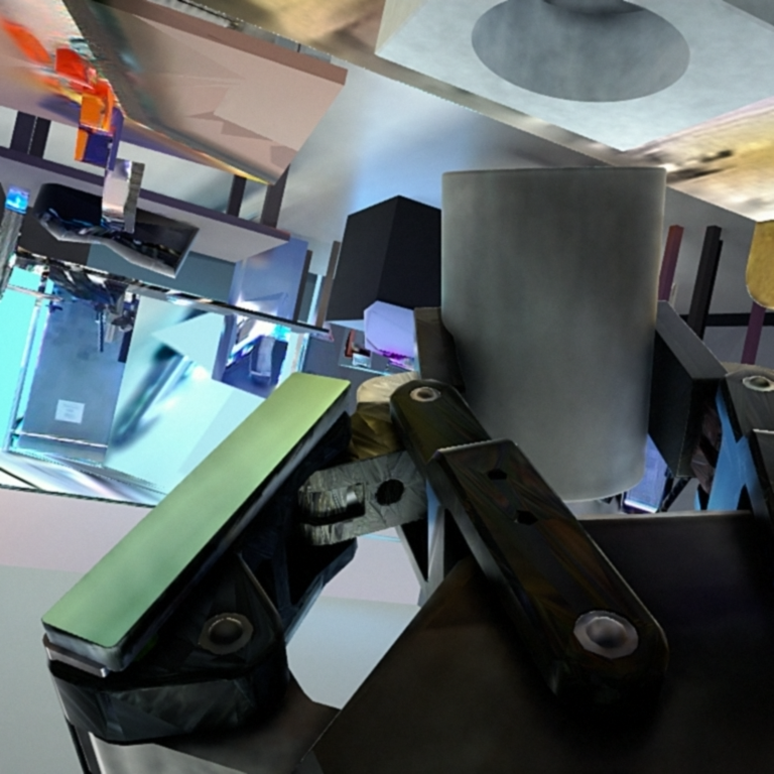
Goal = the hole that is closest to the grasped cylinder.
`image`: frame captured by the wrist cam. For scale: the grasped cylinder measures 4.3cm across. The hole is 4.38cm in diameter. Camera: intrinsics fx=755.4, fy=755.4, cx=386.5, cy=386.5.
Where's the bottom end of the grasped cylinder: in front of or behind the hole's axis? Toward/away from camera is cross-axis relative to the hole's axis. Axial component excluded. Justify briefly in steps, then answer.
Leading end at (551, 170), hole at (576, 54)
Gap along the axis ≈ 26.2 mm
Pushed straight in, it lands at (578, 41)
Its miss has a component of 12.7 px toward the viewer
Scale that way ≈ 2.52 px/mm
Offset = 12.7 / 2.52 = 5.0 mm
Answer: In front
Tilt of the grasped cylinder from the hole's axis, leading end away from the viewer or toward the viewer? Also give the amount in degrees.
Toward, 18 degrees
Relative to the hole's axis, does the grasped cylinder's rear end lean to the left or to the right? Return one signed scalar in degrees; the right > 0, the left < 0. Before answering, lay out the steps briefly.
Leading end at (551, 170)
50 mm back along its center line: (542, 413)
If it were straight, that would be at (498, 418)
The difference has a component of 44.0 px to the right
At about 4.97 px/mm, that's 44.0 / 4.97 = 8.9 mm
Its rear end leans asin(8.9 / 50) = 10° that way, so its leading end points to the left
Answer: 10
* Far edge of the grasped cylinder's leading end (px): (545, 172)
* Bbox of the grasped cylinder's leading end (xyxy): [442, 166, 666, 173]
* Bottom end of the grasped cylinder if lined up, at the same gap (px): (550, 178)
